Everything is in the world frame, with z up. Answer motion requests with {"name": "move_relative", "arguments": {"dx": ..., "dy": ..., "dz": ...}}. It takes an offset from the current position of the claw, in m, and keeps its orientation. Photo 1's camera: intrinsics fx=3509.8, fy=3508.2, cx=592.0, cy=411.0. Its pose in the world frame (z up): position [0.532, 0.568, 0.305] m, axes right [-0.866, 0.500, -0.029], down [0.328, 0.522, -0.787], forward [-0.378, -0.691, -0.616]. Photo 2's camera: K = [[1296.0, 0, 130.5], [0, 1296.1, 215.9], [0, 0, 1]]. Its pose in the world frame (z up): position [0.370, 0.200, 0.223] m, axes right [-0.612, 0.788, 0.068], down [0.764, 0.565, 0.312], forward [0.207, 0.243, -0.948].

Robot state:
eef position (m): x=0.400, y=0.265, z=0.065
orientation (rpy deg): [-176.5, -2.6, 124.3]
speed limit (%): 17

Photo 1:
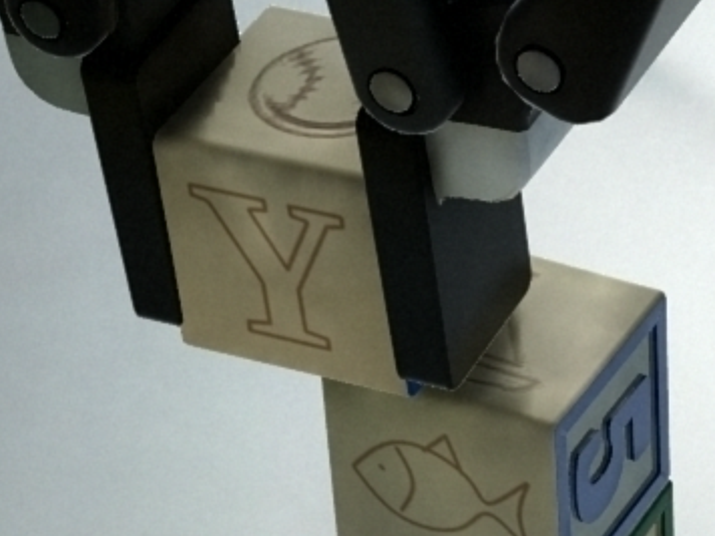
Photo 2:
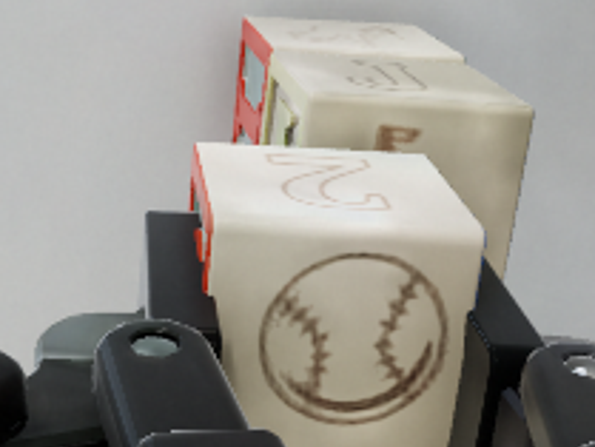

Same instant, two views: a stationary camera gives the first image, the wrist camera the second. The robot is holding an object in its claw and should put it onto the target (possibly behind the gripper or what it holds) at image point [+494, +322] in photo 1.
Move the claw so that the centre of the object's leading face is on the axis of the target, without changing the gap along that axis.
{"name": "move_relative", "arguments": {"dx": -0.013, "dy": 0.009, "dz": 0.000}}
